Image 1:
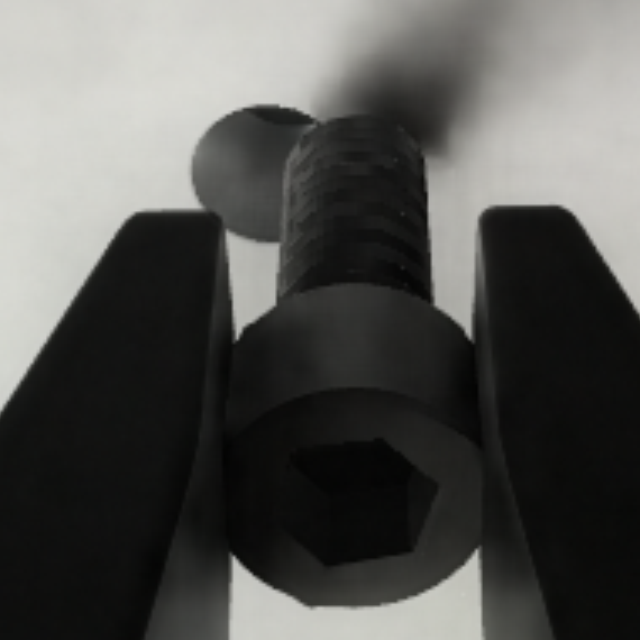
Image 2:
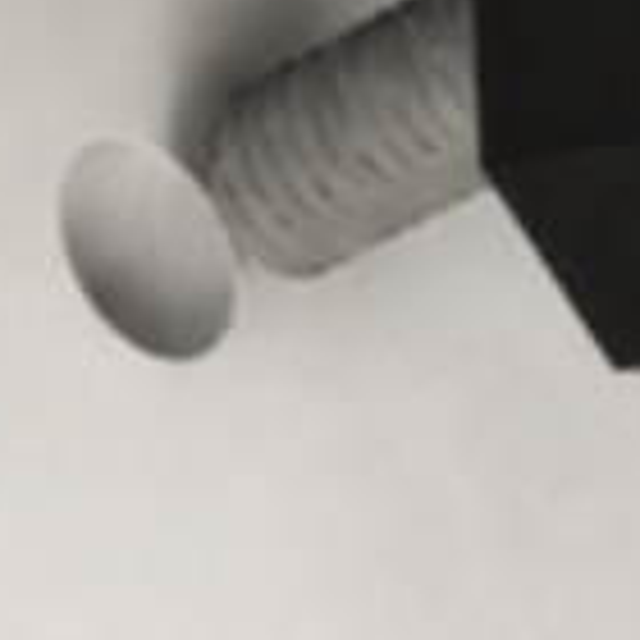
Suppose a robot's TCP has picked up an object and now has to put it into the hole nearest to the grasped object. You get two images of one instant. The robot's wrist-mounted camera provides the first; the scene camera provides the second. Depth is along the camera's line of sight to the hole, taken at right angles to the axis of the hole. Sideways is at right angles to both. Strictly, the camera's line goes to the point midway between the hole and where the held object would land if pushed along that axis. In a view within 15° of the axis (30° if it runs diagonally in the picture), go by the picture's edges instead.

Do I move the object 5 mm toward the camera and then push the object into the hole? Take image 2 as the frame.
Not yet. Tilt the object's tail end 3 degrees toward the camera, pivoting on its leading end. Then make that move, and slide it straight in.
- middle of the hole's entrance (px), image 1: (270, 176)
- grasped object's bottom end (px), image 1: (355, 171)
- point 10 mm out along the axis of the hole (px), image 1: (253, 272)
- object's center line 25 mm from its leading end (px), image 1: (354, 455)
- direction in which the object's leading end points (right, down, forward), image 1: [-0.04, -0.46, 0.89]
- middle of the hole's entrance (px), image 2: (150, 247)
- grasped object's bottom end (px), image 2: (272, 185)
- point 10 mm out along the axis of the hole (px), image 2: (325, 151)
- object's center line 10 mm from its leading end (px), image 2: (457, 87)
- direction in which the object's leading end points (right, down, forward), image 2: [-0.70, 0.33, 0.64]
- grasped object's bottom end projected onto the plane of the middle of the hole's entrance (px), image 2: (230, 208)
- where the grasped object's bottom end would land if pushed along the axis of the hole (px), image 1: (357, 149)
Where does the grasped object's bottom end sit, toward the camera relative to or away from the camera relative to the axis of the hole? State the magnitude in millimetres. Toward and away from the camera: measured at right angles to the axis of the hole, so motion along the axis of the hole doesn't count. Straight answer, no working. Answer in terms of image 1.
toward, 3 mm
